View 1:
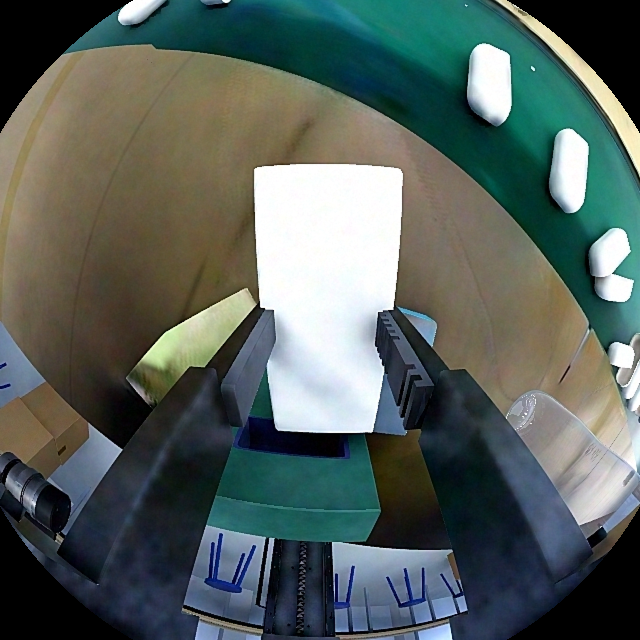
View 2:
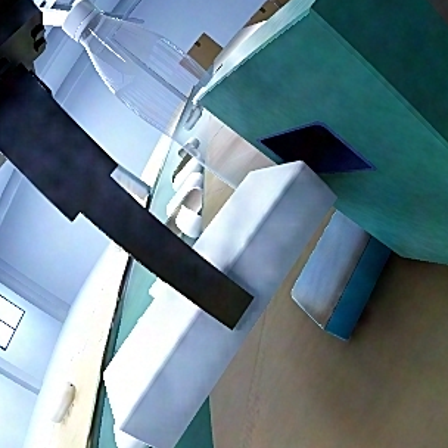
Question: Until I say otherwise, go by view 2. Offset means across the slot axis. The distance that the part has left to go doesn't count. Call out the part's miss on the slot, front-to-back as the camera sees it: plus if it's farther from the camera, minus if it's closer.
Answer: +15 mm

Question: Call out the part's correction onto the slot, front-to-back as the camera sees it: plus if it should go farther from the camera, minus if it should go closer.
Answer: -15 mm

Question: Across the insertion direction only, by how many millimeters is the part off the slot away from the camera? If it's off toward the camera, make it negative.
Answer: +15 mm

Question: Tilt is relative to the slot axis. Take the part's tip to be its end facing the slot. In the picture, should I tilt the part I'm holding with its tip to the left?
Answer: Yes

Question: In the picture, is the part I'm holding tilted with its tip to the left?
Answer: No

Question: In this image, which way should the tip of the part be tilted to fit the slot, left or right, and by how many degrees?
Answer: Left, 4.9 degrees

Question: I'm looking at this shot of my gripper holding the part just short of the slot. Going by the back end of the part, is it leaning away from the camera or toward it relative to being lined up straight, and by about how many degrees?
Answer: Toward the camera, 7.1°

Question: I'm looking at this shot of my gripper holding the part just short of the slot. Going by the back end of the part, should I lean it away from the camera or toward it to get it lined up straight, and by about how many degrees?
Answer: Away from the camera, 7.1°

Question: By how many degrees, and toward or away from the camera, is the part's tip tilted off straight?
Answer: 7.1 degrees, away from the camera.
